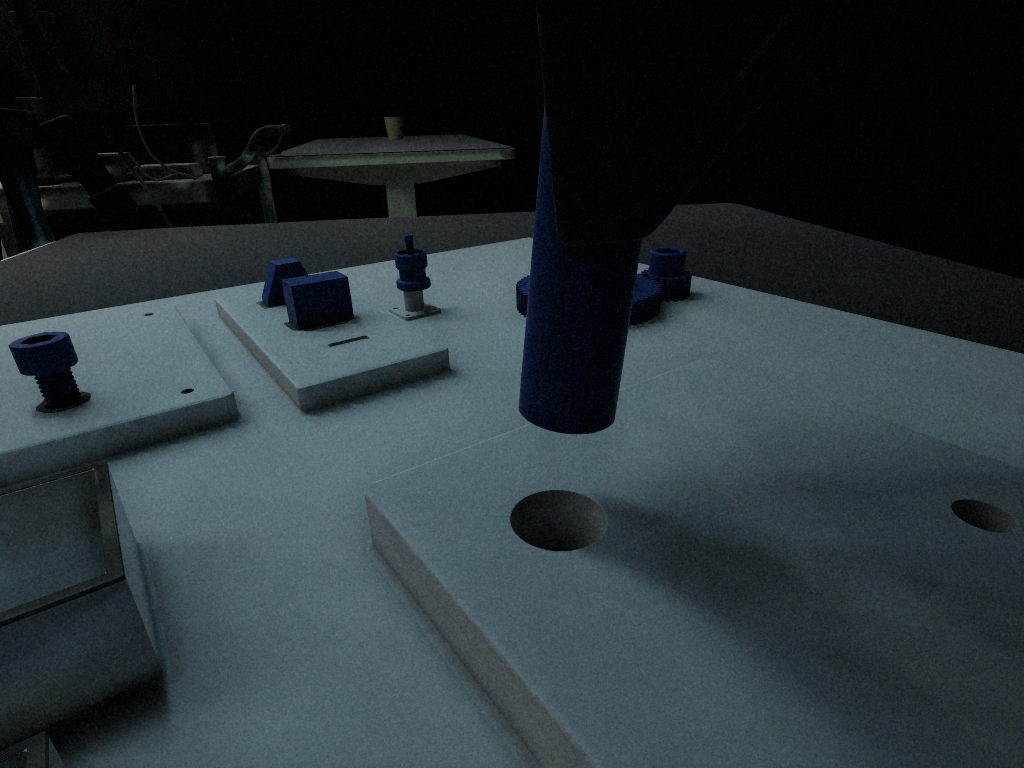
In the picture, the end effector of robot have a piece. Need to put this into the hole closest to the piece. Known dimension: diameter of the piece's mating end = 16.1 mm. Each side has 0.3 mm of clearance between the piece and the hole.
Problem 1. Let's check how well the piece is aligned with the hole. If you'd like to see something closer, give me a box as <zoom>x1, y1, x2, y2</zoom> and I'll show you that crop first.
<zoom>340, 170, 770, 600</zoom>
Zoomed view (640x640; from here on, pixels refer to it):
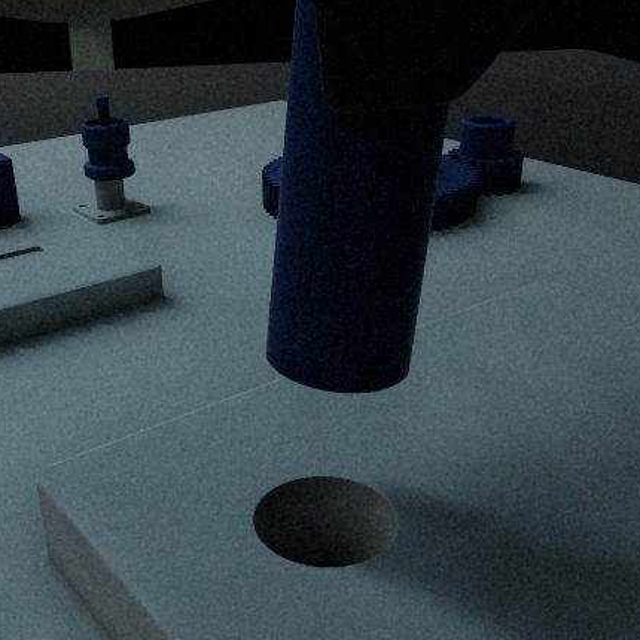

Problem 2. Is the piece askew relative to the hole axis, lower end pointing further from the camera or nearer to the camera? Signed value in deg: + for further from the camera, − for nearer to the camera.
-4

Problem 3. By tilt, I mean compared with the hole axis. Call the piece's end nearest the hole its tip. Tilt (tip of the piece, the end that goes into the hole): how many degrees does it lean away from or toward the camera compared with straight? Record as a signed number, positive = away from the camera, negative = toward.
-4°

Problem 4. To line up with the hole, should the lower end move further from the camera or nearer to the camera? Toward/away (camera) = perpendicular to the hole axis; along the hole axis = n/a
Nearer

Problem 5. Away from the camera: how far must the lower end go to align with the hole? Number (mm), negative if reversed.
-3.3

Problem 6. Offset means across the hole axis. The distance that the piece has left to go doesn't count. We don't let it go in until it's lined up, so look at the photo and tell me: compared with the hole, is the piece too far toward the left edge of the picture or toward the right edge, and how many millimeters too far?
Toward the right edge, 1.0 mm

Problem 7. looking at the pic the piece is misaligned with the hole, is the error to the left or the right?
to the right

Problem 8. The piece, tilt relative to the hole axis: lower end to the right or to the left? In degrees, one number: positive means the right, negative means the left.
-5

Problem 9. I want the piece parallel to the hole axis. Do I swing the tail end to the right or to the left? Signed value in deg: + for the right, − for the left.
-5
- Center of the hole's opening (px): (325, 517)
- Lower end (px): (336, 363)
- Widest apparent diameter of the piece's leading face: 144 px
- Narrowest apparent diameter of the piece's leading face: 58 px
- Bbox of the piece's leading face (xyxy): [265, 335, 408, 395]
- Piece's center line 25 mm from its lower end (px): (363, 140)
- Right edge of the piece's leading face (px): (408, 371)
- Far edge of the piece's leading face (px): (336, 336)
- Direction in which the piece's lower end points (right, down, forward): [-0.08, 0.93, 0.36]
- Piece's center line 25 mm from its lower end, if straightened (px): (340, 142)
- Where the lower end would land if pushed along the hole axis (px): (334, 500)
